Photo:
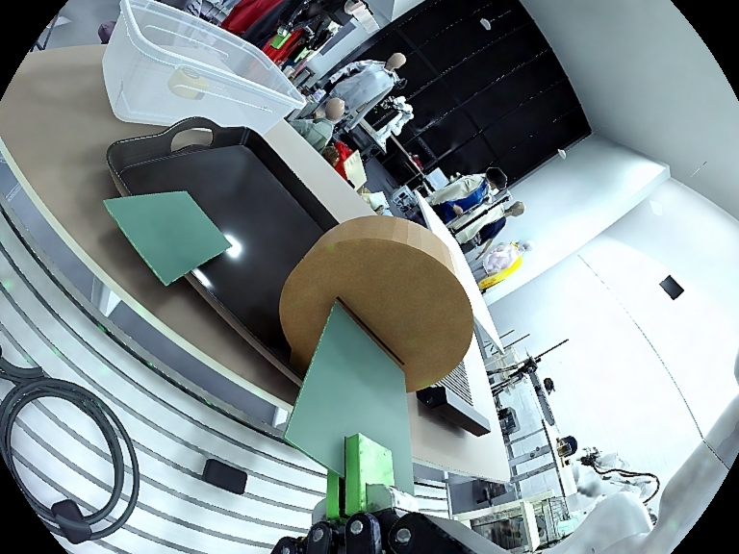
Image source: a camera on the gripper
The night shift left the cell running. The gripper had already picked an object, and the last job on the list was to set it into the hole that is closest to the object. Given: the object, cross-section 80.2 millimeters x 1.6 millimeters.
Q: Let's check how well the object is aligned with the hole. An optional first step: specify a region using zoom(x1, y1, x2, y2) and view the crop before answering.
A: zoom(250, 240, 510, 500)
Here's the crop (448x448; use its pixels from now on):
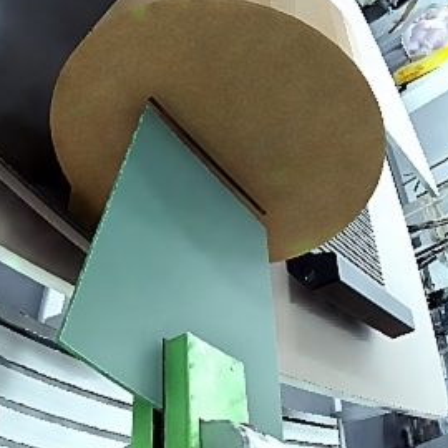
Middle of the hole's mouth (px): (211, 161)
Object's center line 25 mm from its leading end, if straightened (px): (199, 213)
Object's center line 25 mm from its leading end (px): (206, 205)
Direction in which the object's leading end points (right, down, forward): [0.04, -0.32, 0.95]
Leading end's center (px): (208, 172)
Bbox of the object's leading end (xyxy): [144, 104, 265, 229]
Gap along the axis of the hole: 8.0 mm

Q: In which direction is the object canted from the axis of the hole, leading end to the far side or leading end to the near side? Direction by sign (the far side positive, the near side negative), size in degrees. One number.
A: 10.7
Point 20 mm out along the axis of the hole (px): (204, 191)
